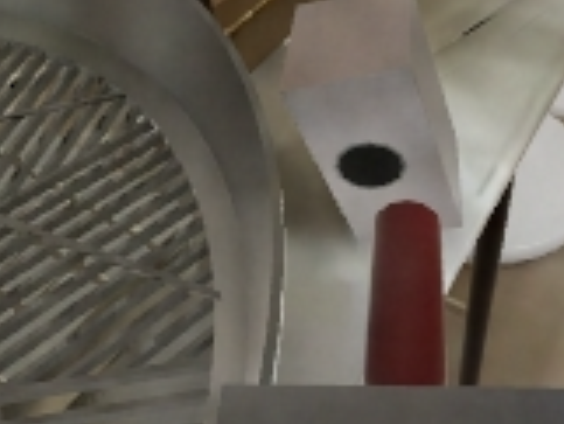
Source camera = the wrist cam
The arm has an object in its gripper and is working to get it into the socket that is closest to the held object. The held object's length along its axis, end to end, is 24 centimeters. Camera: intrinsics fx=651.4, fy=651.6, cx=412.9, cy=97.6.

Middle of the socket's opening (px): (370, 166)
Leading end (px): (406, 214)
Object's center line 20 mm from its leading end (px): (406, 268)
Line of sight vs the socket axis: 49°
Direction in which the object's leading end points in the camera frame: [0.00, -0.62, 0.78]
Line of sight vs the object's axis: 49°
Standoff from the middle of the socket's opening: 19.1 mm
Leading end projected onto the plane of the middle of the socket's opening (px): (406, 167)
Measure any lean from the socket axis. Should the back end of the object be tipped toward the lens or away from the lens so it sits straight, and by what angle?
Away from the lens, 5°
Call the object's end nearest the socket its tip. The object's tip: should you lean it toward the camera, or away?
toward
